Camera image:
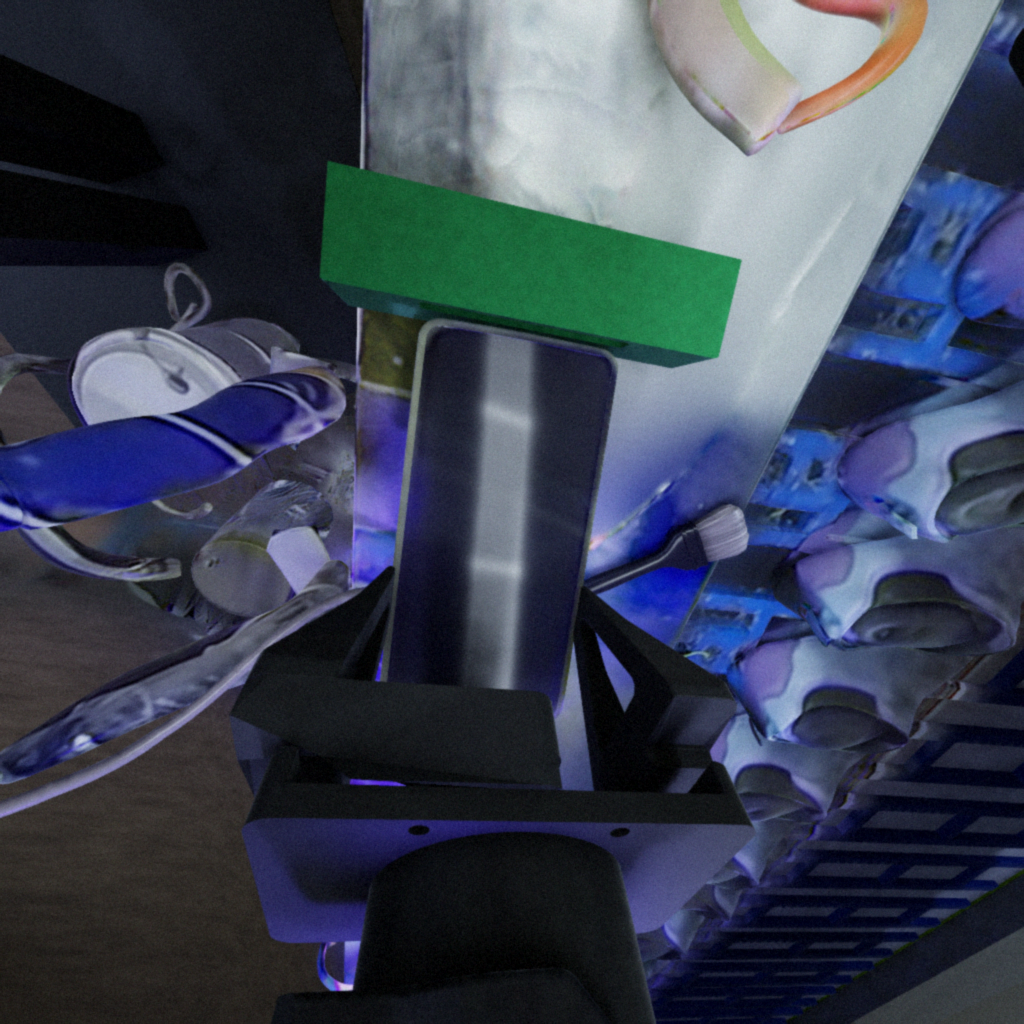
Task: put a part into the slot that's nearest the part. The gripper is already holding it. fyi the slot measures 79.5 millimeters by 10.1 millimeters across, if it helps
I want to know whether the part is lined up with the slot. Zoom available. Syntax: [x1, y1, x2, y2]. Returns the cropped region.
[200, 150, 790, 740]
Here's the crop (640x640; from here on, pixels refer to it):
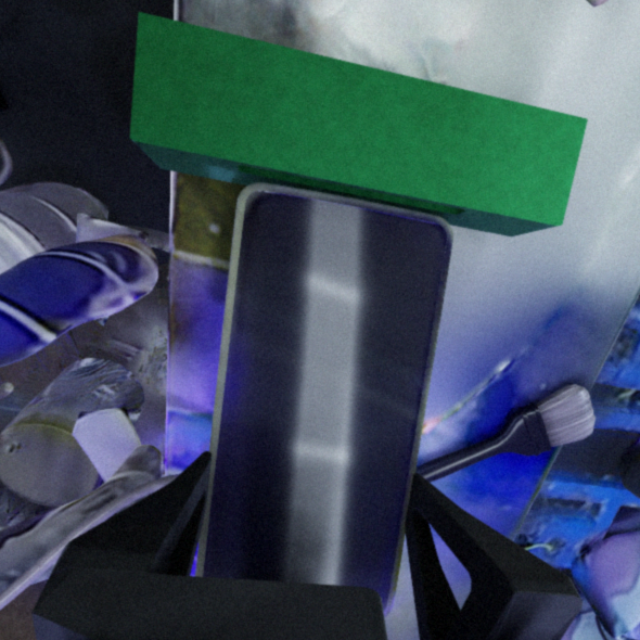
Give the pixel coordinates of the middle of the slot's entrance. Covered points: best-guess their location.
(353, 191)
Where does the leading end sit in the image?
(351, 200)
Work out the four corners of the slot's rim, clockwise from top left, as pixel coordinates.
(236, 164), (467, 210), (456, 214), (238, 171)
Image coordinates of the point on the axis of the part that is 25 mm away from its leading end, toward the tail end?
(341, 270)
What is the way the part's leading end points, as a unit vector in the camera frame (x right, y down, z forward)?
[0.14, -0.98, -0.13]
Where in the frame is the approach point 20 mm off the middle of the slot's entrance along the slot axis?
(344, 250)
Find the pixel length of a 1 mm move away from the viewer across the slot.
0.7
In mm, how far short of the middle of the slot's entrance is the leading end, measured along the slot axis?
1.9 mm
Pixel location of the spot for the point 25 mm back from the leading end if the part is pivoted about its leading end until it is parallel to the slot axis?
(340, 271)
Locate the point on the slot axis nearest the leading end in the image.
(352, 196)
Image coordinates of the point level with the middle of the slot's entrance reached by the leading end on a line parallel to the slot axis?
(352, 194)
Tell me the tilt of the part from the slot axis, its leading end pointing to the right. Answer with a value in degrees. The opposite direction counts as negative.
-1
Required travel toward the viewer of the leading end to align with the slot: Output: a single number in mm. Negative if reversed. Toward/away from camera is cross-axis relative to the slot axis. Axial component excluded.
+6.3
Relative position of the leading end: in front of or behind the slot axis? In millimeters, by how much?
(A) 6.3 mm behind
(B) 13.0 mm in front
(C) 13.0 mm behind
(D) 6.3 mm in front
A
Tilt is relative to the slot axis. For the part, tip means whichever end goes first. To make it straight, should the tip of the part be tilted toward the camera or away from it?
The tip should be tilted 4° toward the camera.
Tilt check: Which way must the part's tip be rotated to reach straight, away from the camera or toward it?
The tip must be rotated 4° toward the camera.
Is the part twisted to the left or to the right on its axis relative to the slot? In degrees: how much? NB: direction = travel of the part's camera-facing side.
1 degree right
